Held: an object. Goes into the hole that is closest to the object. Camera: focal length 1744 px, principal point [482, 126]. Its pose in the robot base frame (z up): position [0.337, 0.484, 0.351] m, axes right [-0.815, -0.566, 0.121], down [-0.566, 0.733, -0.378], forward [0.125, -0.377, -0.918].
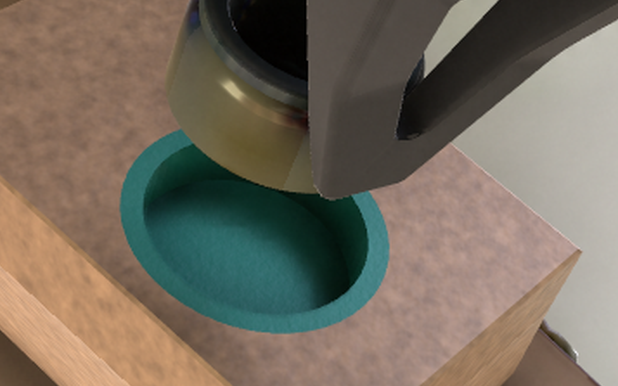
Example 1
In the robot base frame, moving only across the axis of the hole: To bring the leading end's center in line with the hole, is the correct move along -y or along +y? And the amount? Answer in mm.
-y, 4.8 mm

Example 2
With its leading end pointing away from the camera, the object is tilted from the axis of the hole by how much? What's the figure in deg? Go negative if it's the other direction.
0

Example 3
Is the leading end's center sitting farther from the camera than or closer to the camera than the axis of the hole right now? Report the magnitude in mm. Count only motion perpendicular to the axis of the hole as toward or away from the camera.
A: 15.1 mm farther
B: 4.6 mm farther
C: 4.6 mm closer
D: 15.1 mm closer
C

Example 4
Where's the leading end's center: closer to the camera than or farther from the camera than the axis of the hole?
Closer

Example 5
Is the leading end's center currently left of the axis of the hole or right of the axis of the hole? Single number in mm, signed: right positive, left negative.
-3.0

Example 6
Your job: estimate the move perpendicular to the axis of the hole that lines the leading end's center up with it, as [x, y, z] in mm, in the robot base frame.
[-1.3, -4.8, -2.3]

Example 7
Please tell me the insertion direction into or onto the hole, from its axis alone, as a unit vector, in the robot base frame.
[-0.03, 0.44, -0.90]

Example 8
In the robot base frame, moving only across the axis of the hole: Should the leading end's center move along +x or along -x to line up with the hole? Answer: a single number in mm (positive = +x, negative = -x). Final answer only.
-1.3

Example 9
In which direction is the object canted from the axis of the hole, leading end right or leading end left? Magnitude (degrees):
Left, 1 deg

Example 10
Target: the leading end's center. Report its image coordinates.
[281, 106]

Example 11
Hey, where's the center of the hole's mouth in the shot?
[257, 222]

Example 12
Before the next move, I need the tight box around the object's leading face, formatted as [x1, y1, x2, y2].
[163, 21, 395, 197]

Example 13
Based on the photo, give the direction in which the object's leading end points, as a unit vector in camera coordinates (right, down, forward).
[-0.35, 0.67, 0.65]

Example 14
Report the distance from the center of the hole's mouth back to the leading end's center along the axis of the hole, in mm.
29.9 mm

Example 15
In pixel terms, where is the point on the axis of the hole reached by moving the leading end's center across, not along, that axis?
[308, 93]

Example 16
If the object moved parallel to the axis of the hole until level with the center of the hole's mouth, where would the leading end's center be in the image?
[232, 235]

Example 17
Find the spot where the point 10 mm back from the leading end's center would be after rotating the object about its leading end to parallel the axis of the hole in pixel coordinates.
[300, 58]

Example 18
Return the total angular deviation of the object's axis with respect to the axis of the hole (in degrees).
1 deg

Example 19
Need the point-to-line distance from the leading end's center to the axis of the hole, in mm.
5.5 mm
